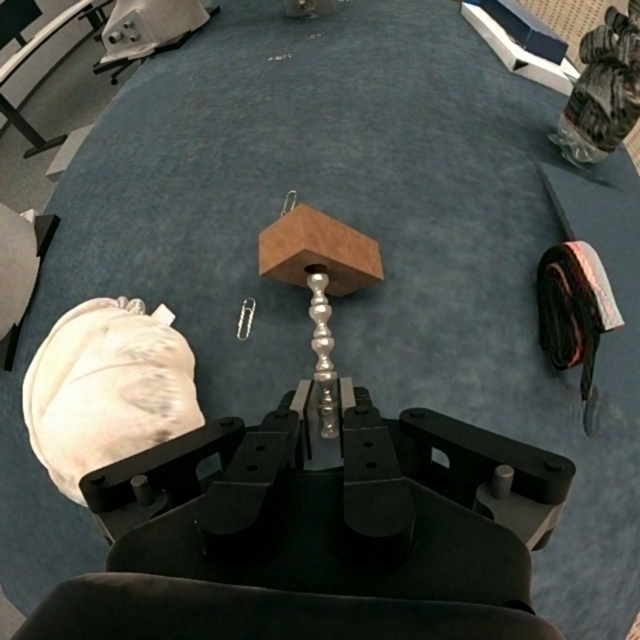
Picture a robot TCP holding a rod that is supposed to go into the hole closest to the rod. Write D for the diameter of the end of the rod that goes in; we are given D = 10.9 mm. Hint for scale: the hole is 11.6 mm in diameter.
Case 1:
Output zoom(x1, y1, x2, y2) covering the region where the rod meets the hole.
zoom(240, 220, 370, 350)
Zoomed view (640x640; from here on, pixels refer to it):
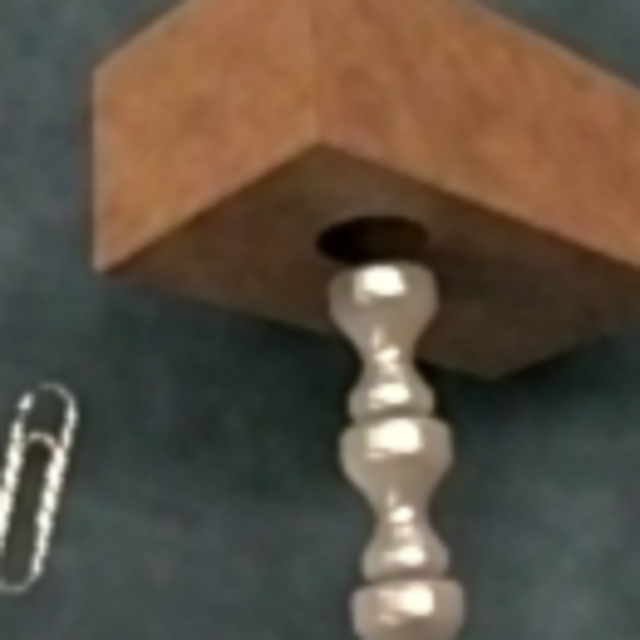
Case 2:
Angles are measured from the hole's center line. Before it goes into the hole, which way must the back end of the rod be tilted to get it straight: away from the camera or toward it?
The back end must be tilted 5.4° toward the camera.
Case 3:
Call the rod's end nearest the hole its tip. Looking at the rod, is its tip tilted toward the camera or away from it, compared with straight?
toward
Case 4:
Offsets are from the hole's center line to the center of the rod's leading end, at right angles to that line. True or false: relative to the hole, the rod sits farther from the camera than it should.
True
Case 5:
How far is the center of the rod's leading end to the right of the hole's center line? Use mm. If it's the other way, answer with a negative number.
1
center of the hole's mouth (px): (371, 240)
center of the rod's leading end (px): (381, 276)
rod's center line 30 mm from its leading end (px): (404, 565)
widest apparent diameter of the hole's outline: 115 px
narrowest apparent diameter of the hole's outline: 48 px
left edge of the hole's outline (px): (314, 245)
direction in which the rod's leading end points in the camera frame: [-0.08, -0.98, 0.18]
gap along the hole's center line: 2 mm
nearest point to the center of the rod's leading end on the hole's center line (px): (373, 261)
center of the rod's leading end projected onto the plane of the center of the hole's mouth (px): (379, 255)
